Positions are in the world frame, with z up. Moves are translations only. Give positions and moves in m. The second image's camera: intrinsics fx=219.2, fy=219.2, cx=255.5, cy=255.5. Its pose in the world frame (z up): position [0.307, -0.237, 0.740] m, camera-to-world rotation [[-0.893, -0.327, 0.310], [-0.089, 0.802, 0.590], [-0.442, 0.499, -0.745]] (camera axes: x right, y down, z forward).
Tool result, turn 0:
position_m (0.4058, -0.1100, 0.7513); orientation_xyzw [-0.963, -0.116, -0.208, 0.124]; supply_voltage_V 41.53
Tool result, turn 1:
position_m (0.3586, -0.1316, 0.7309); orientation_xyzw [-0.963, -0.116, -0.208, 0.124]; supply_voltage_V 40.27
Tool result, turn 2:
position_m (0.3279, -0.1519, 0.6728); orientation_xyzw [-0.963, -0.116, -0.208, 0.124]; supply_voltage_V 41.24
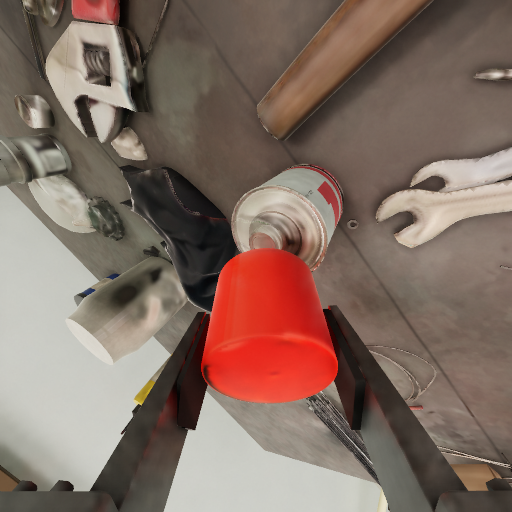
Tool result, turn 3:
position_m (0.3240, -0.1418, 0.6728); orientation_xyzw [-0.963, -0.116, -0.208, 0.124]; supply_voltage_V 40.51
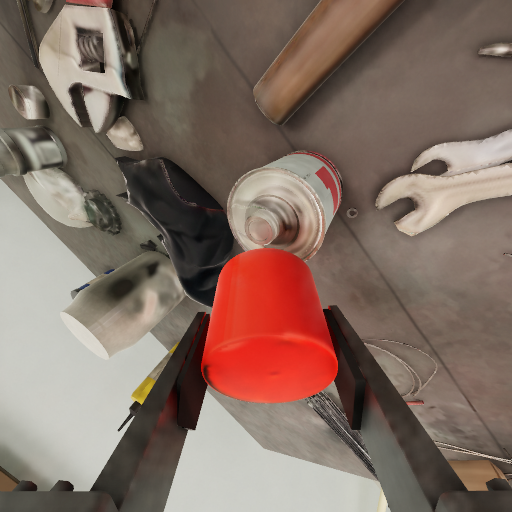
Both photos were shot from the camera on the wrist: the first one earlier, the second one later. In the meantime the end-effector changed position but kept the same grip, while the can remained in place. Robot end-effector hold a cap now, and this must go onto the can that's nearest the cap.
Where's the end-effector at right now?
(0.3240, -0.1418, 0.6728)
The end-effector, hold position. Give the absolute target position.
(0.3240, -0.1418, 0.6728)
